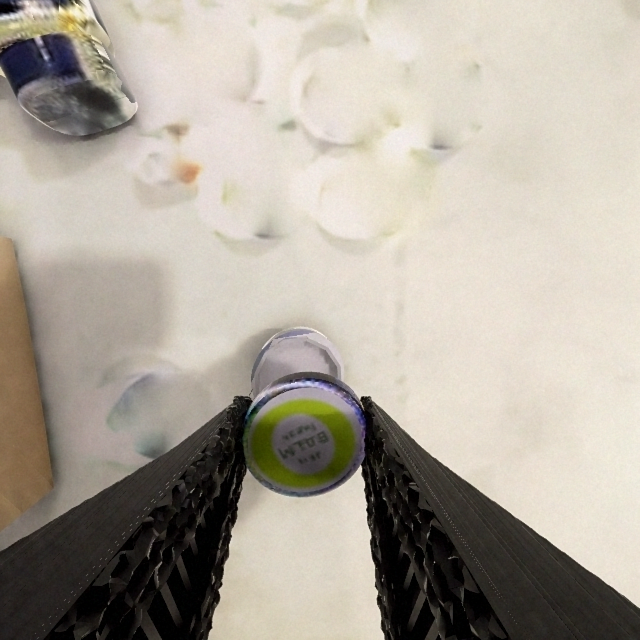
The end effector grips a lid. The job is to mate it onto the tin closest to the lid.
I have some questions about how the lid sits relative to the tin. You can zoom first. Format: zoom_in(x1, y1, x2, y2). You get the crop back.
zoom_in(180, 280, 400, 500)
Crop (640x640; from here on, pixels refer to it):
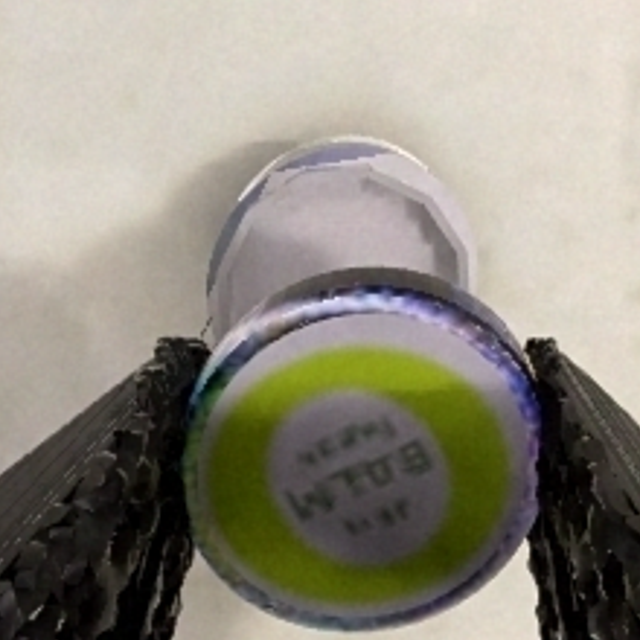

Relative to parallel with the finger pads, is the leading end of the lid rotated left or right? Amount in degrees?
0°

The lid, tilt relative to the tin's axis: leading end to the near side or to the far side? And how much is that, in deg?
5° to the near side

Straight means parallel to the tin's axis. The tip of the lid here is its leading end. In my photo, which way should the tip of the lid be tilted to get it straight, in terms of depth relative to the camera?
Away from the camera

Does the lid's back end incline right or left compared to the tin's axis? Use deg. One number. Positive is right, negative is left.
-6

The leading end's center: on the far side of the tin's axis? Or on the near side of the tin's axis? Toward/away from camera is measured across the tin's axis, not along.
Far side

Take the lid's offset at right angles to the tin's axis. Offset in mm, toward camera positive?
-11 mm
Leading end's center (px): (364, 435)
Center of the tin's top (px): (345, 294)
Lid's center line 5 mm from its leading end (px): (362, 462)
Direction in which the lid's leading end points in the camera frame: [-0.02, -0.17, 0.99]
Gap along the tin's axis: 19 mm
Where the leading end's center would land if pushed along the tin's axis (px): (355, 371)
